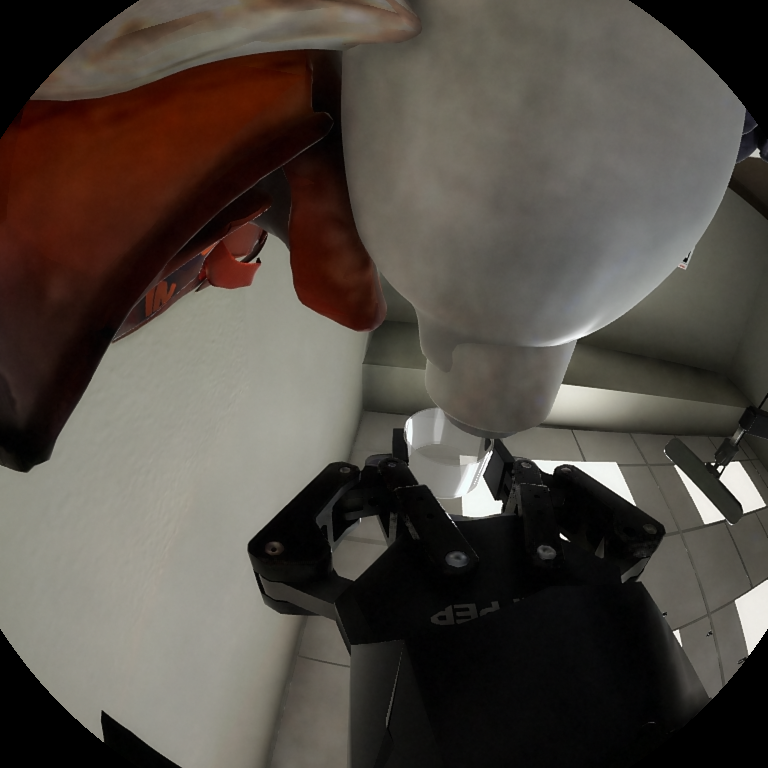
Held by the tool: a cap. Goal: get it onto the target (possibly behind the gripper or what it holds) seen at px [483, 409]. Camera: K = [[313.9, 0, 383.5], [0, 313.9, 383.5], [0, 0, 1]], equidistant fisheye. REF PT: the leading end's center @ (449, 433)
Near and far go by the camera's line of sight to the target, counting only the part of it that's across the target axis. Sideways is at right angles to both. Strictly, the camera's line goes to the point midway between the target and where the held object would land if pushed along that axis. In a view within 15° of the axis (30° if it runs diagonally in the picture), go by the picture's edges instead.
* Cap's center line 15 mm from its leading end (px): (445, 455)
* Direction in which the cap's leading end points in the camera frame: [0.03, -0.86, -0.51]
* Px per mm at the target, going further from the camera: 1.3
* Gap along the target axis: 18 mm
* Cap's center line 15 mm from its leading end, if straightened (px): (444, 454)
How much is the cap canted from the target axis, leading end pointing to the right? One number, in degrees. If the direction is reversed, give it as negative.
-1
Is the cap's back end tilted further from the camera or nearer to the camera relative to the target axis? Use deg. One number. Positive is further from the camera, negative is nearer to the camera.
-3
